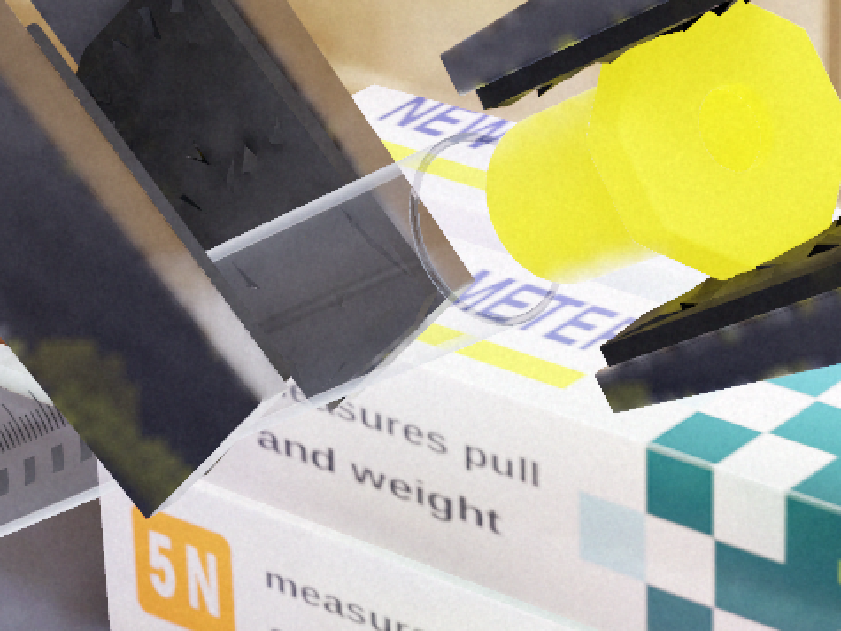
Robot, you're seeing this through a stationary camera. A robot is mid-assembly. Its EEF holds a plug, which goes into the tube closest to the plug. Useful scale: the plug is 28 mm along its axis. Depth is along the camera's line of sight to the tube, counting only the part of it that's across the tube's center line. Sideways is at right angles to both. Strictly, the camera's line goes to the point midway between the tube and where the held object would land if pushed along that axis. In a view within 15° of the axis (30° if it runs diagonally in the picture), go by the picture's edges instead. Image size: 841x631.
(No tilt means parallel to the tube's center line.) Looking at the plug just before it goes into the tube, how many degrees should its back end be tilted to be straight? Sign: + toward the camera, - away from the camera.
-9°
